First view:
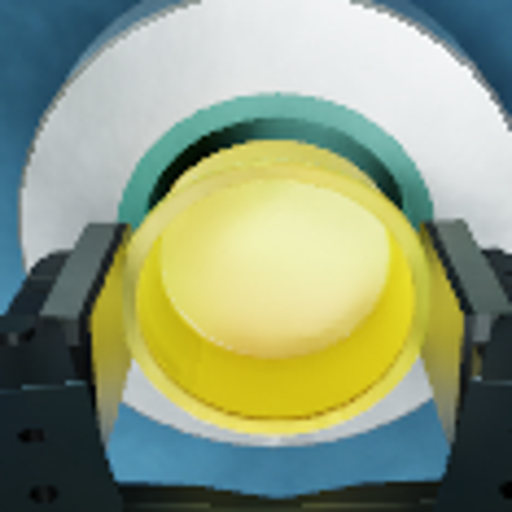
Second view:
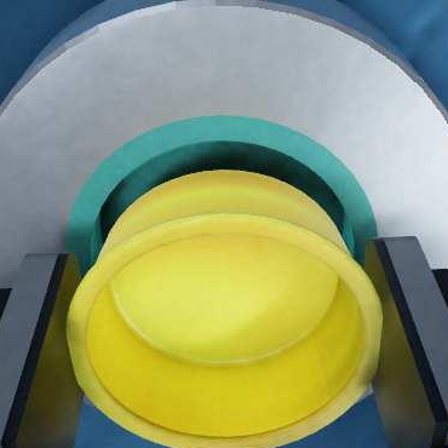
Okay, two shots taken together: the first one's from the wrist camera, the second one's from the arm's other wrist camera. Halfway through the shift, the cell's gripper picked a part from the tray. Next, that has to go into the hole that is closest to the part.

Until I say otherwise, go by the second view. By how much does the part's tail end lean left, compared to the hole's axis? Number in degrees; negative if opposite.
0

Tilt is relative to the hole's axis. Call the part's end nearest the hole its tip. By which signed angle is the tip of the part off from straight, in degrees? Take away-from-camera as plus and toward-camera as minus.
-2°
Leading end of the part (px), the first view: (275, 256)
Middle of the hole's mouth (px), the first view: (276, 244)
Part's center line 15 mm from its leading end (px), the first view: (275, 298)
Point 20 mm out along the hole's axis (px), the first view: (277, 303)
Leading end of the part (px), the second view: (224, 274)
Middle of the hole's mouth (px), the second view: (222, 262)
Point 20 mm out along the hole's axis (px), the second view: (223, 336)
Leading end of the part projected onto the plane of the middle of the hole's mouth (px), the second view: (224, 261)
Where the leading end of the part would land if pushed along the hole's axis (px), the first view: (274, 245)

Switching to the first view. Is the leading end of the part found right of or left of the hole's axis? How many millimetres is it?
Left, 0.3 mm
